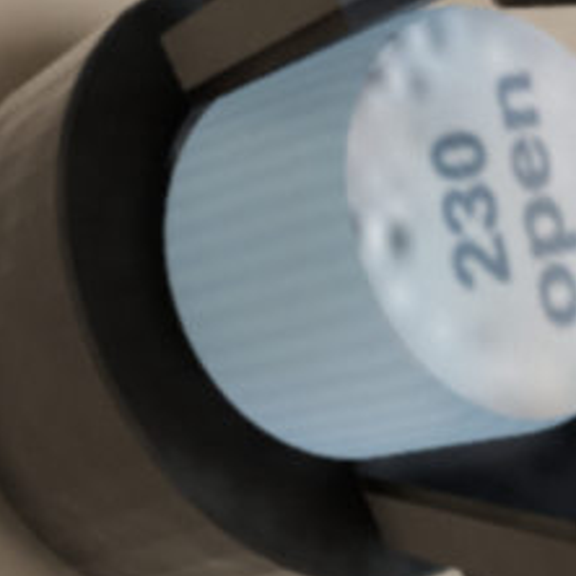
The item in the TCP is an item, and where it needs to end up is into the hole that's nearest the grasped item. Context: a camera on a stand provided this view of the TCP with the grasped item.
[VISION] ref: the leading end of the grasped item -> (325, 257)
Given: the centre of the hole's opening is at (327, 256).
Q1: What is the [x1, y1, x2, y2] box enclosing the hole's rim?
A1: [163, 70, 475, 459]
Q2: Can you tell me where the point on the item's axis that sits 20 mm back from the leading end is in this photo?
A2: (490, 213)
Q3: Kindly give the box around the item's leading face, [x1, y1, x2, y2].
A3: [158, 68, 473, 459]
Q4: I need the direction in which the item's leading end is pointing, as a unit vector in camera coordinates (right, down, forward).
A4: [-0.49, 0.26, 0.83]
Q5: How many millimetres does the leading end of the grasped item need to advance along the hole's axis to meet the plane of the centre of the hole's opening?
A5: 3.7 mm
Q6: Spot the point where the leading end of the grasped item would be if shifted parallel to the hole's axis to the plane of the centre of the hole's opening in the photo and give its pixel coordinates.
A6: (297, 270)
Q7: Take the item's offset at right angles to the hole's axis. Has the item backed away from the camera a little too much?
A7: No
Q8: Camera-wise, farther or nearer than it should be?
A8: Nearer
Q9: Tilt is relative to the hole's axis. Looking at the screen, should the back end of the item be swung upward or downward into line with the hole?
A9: upward
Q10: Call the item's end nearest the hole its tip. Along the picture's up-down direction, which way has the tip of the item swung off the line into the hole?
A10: Upward
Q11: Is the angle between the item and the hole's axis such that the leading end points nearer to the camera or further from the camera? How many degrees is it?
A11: Further, 7°
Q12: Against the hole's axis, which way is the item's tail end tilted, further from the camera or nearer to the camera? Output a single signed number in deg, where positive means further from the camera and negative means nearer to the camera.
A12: -7
